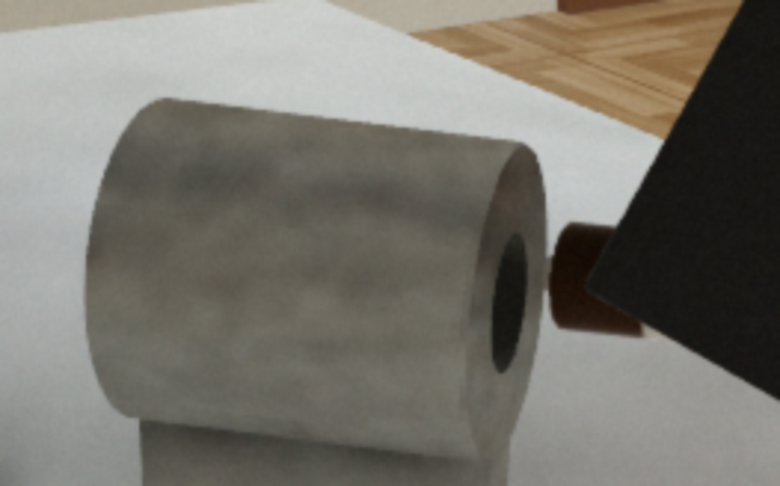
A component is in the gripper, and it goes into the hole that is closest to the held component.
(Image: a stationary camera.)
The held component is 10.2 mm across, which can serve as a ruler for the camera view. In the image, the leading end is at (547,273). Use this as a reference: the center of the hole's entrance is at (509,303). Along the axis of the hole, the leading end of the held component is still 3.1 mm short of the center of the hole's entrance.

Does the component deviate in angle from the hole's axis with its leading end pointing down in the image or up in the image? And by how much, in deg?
Down, 0.6°
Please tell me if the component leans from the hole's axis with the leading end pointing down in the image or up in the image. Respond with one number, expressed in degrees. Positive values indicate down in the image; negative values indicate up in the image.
0.6
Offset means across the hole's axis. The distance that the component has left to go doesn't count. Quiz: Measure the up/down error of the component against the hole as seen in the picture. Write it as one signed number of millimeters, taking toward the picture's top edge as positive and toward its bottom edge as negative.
+3 mm
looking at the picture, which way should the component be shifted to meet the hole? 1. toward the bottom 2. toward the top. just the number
1
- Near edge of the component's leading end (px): (535,271)
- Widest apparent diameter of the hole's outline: 141 px
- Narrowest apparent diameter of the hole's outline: 32 px
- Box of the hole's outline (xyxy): [491, 232, 527, 373]
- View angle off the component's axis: 77.0°
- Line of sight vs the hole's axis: 77.2°
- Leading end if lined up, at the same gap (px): (542,307)
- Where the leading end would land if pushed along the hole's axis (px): (514,269)
